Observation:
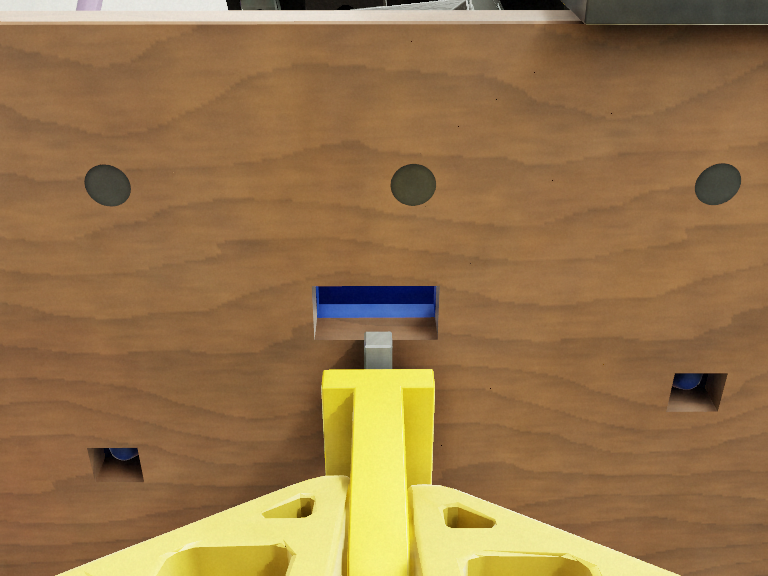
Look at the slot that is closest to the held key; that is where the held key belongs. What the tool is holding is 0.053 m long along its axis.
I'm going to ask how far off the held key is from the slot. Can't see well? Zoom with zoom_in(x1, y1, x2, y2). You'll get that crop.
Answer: zoom_in(180, 156, 600, 576)
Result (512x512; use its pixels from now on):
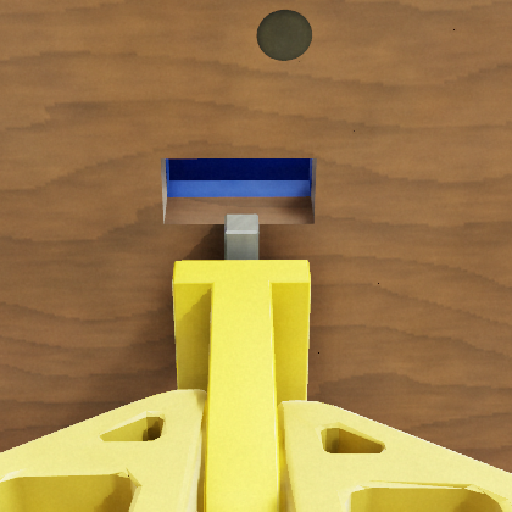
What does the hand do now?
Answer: Shift the held key 11 mm toward the camera. Then guide it straight in.
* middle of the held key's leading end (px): (241, 267)
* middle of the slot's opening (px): (238, 191)
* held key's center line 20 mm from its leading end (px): (242, 380)
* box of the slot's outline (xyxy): [161, 159, 315, 222]
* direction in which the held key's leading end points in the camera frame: [-0.01, -0.50, 0.86]
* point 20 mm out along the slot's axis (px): (238, 299)
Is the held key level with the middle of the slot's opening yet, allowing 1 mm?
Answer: yes
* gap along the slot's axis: 1 mm
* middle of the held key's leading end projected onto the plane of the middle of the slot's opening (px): (241, 264)
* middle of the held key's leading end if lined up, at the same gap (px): (238, 194)
